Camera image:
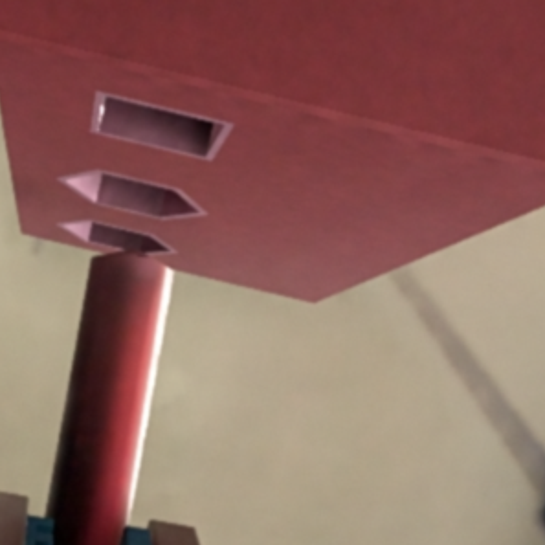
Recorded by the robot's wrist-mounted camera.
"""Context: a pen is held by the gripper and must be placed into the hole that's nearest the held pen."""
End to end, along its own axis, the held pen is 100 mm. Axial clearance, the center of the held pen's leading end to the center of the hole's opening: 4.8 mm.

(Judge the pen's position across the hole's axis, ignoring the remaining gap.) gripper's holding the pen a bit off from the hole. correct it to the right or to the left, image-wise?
to the left
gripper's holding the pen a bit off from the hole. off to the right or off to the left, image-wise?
to the right
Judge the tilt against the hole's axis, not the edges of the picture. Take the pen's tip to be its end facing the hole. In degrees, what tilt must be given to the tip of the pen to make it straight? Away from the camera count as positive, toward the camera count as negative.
-2.7°
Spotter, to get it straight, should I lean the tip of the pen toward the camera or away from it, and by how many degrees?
Toward the camera, 2.7°
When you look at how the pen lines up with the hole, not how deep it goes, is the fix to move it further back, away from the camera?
No
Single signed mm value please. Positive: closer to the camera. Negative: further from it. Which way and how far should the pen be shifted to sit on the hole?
5.9
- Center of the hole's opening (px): [132, 196]
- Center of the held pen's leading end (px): [135, 248]
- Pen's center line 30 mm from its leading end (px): [92, 486]
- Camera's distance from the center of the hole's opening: 12.0 cm
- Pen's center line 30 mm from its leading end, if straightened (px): [79, 482]
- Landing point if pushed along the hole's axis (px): [143, 210]
